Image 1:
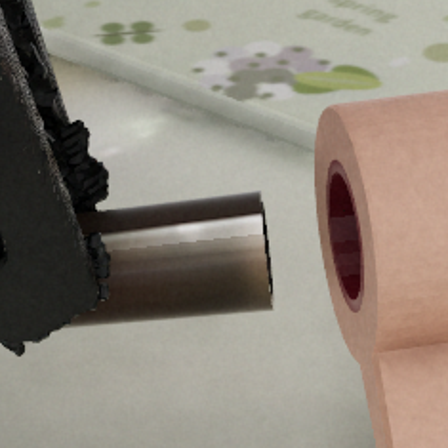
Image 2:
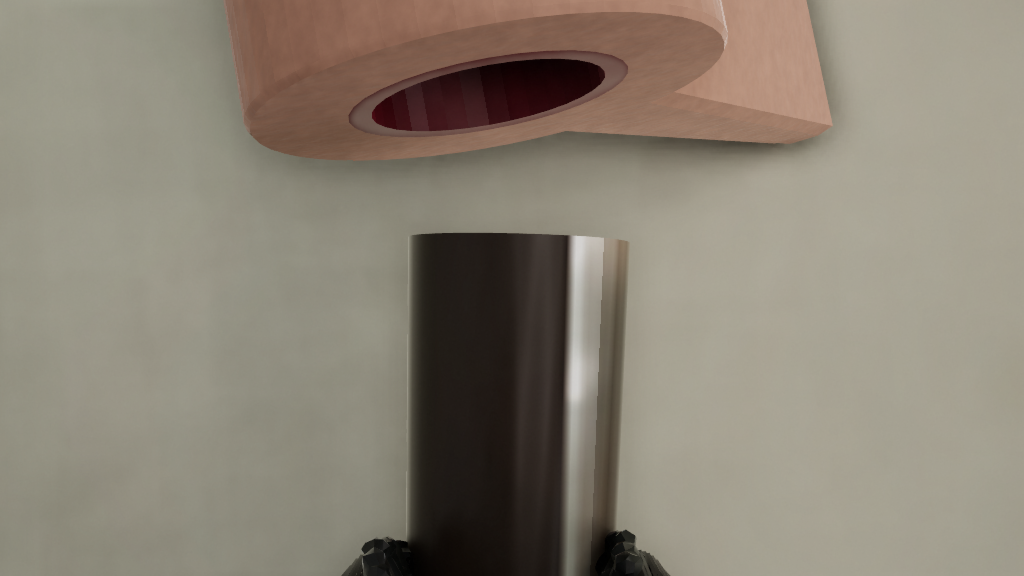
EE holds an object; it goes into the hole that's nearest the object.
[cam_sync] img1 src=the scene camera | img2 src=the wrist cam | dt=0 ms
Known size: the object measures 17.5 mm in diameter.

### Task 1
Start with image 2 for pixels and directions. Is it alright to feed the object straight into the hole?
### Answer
Not yet. Swing the object's tail end 12.0° right and 4.2° to the near side, pivoting on its leading end. Then guide it straight in.
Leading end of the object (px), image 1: (267, 250)
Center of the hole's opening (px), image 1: (344, 236)
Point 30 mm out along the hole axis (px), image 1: (141, 264)
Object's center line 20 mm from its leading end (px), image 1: (129, 265)
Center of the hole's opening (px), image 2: (488, 97)
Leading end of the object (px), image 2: (519, 240)
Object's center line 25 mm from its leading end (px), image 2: (510, 556)
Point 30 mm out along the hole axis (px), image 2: (557, 471)
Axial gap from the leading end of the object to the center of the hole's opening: 11.6 mm
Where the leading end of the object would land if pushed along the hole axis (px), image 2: (492, 98)
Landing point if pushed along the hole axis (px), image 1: (345, 239)
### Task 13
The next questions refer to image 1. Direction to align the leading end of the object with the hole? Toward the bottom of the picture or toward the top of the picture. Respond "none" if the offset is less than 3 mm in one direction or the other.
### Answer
none
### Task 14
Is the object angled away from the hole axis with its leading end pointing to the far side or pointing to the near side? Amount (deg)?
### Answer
Near side, 12.5°
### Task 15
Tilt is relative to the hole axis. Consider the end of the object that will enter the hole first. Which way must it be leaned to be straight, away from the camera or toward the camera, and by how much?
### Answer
Away from the camera, 12.5°
